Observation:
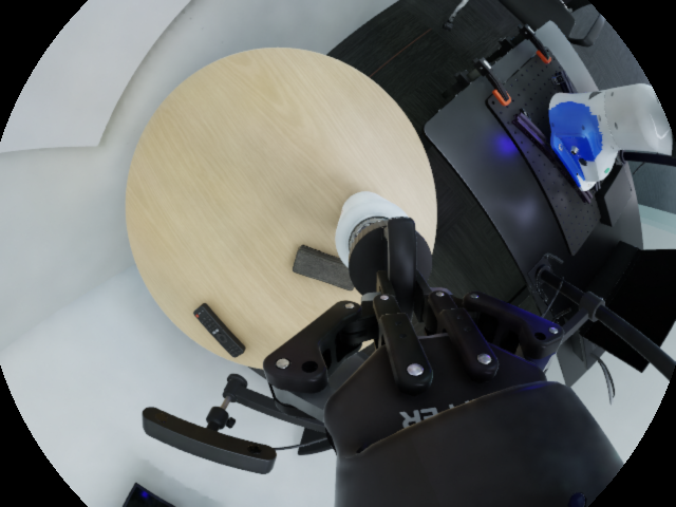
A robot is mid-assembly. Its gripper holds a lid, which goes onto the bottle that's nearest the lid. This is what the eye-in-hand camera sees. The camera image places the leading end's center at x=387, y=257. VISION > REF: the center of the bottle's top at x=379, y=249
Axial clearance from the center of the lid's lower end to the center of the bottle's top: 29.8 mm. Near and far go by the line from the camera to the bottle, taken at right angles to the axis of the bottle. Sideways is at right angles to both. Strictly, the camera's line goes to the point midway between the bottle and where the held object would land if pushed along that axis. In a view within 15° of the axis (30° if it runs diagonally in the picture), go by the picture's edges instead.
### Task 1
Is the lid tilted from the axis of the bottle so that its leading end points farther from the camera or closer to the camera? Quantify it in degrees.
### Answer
3° closer

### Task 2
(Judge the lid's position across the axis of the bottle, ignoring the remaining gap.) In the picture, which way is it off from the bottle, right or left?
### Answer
right

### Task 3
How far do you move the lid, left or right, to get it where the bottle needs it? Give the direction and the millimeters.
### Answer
4.0 mm left

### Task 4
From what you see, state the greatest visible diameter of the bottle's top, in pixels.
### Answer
58

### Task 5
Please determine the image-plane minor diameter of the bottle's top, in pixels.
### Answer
55

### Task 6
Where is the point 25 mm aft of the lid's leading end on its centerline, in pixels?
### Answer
x=392, y=269

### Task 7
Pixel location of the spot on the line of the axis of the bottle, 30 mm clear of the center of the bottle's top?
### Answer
x=383, y=258

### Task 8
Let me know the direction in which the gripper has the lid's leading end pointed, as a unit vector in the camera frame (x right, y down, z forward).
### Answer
[0.04, -0.34, 0.94]

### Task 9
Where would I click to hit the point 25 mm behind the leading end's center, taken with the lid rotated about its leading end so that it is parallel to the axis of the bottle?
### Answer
x=392, y=268

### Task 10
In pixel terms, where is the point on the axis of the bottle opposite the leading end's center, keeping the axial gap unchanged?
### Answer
x=383, y=258

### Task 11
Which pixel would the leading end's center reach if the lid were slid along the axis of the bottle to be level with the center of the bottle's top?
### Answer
x=383, y=248
